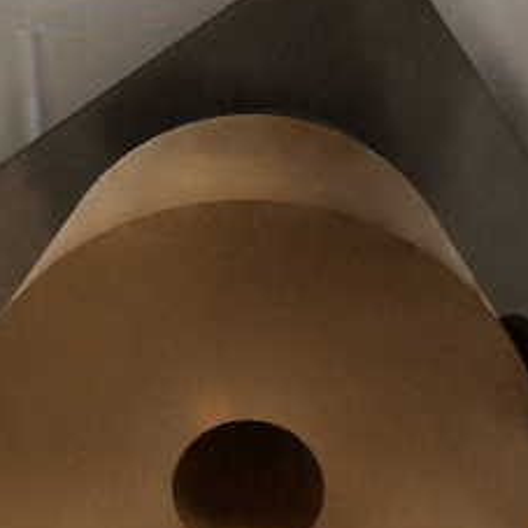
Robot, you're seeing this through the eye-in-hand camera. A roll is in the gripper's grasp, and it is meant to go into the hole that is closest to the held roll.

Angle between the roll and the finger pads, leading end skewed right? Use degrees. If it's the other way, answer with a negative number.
0
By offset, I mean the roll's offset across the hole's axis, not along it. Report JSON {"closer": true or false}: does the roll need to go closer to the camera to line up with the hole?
{"closer": false}
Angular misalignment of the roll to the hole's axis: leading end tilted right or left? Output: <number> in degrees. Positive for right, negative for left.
-4
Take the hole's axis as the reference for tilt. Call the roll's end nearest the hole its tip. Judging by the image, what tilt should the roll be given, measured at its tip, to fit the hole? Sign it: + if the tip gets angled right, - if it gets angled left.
4°
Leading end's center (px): (252, 314)
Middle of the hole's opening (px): (259, 283)
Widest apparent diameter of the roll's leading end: 410 px
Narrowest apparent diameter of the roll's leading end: 384 px
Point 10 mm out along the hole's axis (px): (254, 304)
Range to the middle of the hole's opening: 17.3 cm
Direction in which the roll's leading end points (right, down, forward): [0.01, -0.17, 0.98]
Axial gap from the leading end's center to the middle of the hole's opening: 22.6 mm
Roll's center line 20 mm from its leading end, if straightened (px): (240, 372)
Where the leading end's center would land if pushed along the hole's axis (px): (262, 265)
